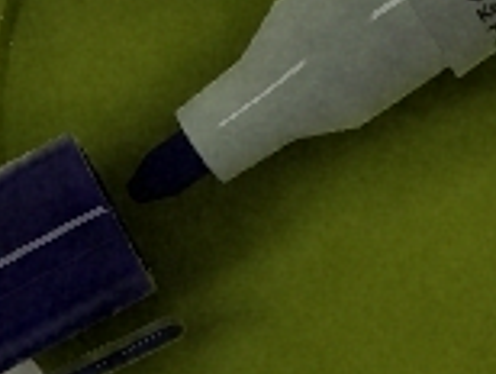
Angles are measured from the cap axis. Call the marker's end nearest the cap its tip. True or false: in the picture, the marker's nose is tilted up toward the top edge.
False

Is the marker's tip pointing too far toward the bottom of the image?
Yes

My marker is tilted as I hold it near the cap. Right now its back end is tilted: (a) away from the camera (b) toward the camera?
b

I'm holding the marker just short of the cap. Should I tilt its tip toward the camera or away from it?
Toward the camera.

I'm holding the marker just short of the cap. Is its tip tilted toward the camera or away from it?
Away from the camera.
